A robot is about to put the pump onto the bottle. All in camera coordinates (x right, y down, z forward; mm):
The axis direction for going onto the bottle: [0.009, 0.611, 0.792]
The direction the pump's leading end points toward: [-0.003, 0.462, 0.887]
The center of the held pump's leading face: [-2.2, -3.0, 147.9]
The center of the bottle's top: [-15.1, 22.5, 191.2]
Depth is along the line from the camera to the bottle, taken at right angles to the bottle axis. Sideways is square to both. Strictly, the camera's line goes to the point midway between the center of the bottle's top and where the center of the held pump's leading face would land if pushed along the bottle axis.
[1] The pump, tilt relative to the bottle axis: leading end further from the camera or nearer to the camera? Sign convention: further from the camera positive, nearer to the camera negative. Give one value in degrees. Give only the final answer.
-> 10

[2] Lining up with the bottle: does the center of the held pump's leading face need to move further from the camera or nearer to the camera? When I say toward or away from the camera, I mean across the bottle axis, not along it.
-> further

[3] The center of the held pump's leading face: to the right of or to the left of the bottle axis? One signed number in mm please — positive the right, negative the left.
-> 13
